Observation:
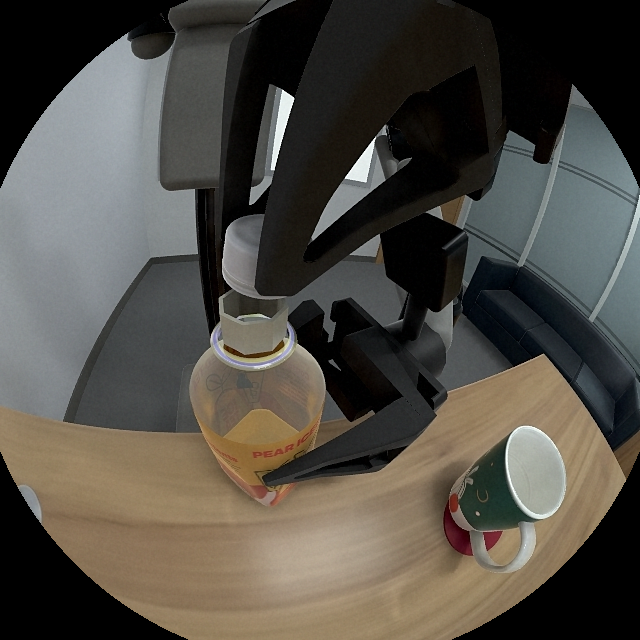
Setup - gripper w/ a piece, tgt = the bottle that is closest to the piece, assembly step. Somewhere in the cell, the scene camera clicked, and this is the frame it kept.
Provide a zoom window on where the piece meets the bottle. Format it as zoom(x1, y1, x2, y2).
zoom(200, 170, 370, 340)
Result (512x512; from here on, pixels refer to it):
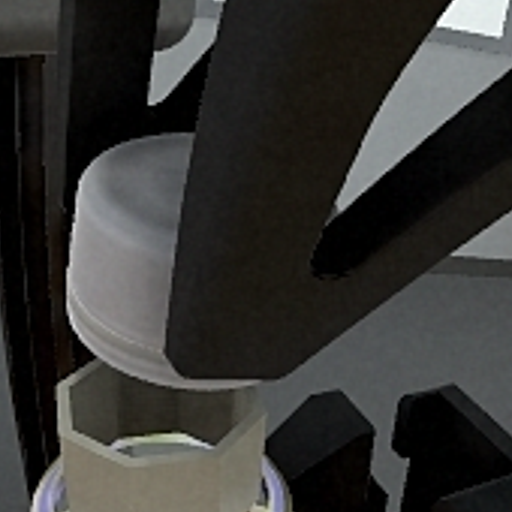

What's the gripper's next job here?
Swing the piece's back end 5° to the left and 10° further from the camera, pivoting on its leading end. Move the piece 3.8 mm to the left and 11.5 mm nearer to the camera. Then push it straight on.

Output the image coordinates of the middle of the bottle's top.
(158, 398)

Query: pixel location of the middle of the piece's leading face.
(192, 303)

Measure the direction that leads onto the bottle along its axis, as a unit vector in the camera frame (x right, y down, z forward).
[-0.15, 0.78, 0.60]

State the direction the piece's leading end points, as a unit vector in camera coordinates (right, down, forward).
[-0.27, 0.66, 0.70]

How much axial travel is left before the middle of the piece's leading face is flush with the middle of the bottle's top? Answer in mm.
5.8 mm

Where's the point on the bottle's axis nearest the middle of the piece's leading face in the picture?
(158, 352)
